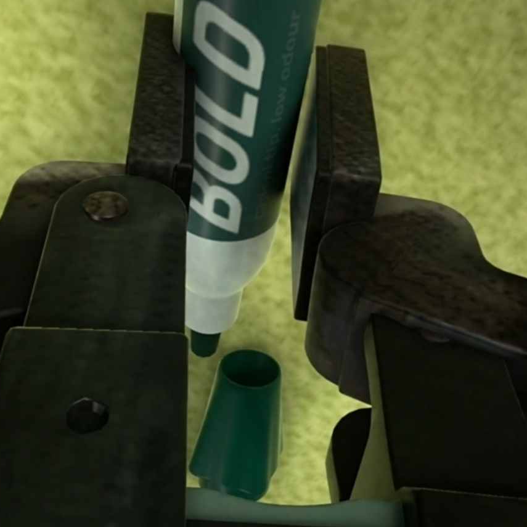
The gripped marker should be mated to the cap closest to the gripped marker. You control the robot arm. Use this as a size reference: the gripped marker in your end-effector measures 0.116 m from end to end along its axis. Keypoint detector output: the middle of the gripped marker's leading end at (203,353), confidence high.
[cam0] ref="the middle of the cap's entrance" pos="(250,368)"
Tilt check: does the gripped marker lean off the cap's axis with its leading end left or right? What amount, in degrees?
Left, 1 deg

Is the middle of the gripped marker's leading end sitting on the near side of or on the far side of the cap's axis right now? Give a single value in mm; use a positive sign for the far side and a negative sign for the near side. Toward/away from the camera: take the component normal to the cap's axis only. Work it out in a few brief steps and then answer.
Leading end at (203,353), cap at (250,368)
Gap along the axis ≈ 8.0 mm
Pushed straight in, it lands at (198,388)
Its miss has a component of 26.7 px to the near side
Scale that way ≈ 3.41 px/mm
Offset = 26.7 / 3.41 = 7.8 mm
Final answer: -7.8

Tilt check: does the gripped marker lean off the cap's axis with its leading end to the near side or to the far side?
Far side
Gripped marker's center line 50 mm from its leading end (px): (231,133)
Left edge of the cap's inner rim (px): (221,364)
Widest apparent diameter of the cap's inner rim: 57 px
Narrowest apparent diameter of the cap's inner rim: 35 px
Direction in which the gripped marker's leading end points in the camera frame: [-0.15, 0.74, 0.66]
